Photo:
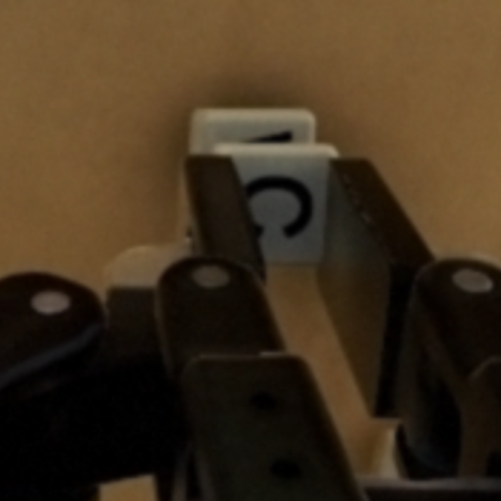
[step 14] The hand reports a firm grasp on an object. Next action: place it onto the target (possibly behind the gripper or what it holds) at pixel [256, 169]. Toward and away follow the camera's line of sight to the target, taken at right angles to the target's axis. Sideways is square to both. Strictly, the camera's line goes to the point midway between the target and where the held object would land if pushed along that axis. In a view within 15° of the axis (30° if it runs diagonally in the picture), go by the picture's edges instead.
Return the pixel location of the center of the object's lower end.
(269, 200)
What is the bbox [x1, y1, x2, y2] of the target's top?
[196, 115, 318, 222]
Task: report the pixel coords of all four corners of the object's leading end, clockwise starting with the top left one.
(211, 141), (335, 142), (326, 257), (206, 256)
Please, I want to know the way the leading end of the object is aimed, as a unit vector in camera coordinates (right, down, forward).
[0.00, -0.27, 0.96]
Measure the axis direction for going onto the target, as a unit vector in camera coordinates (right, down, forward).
[-0.04, -0.31, 0.95]
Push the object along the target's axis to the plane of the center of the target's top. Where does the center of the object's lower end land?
(254, 170)
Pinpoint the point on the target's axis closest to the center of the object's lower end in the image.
(272, 199)
